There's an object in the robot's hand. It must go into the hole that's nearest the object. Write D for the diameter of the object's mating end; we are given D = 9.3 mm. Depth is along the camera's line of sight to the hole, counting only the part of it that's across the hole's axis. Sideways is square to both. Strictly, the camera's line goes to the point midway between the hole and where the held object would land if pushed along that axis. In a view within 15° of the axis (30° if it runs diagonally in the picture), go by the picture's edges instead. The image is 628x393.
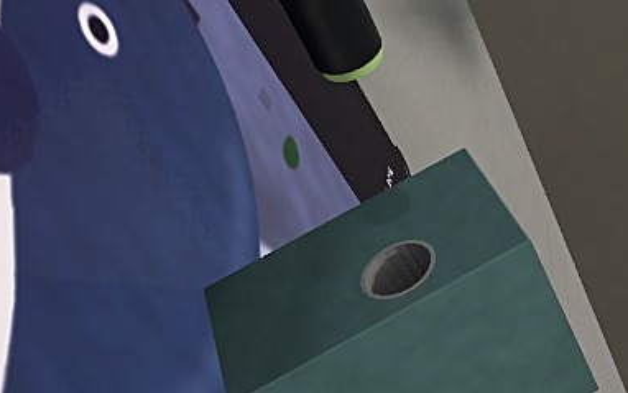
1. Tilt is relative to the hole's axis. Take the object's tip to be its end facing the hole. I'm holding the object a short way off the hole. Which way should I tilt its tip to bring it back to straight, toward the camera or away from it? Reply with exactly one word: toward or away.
toward

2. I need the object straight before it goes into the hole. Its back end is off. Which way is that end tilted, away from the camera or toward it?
Toward the camera.

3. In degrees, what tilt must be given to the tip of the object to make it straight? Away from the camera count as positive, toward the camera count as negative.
-6°

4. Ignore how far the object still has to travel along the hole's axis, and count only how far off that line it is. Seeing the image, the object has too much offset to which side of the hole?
The right

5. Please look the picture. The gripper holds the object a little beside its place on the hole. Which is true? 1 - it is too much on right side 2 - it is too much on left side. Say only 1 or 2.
1
